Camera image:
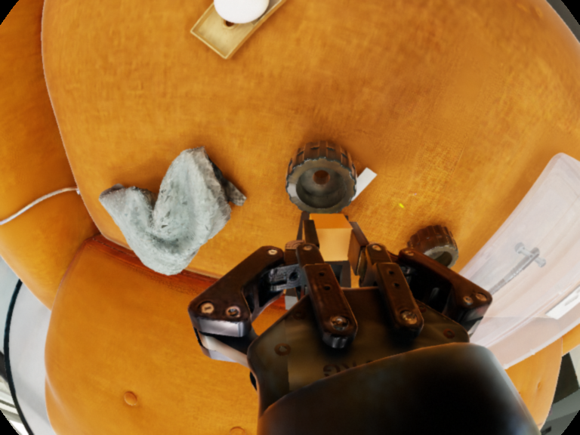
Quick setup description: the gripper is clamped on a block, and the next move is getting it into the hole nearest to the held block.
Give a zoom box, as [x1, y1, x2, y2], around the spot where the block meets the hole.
[230, 180, 370, 320]
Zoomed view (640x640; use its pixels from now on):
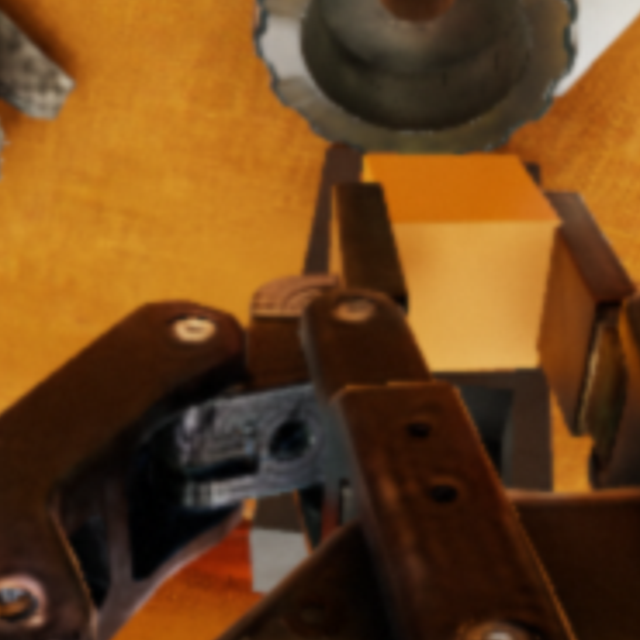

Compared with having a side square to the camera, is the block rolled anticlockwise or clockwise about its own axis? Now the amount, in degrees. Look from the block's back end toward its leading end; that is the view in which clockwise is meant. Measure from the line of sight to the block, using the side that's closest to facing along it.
Anticlockwise, 15 degrees

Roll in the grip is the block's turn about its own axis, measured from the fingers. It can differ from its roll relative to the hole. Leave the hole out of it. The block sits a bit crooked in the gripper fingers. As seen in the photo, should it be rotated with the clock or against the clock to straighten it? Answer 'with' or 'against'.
with

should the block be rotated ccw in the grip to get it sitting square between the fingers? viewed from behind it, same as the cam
no

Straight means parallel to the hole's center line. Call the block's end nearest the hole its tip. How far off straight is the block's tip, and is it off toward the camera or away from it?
15°, toward the camera

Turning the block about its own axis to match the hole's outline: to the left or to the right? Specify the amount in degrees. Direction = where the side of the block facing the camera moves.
Left, 13 degrees

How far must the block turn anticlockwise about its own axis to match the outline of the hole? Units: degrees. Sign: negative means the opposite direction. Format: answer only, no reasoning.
-13

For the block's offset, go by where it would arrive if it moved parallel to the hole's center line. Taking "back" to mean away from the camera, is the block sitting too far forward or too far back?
too far back

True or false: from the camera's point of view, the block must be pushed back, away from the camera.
False

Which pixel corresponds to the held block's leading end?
x=442, y=328

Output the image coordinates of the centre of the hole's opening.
x=429, y=445

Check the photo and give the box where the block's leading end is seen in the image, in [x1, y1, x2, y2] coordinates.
[353, 289, 538, 374]

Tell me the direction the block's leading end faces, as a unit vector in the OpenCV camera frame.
[-0.03, 0.92, 0.39]

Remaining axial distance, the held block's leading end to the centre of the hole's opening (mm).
23 mm

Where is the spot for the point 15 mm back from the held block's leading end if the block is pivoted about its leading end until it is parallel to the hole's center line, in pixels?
x=450, y=260

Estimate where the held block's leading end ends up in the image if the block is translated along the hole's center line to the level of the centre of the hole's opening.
x=429, y=419

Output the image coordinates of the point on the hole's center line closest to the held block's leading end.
x=442, y=356
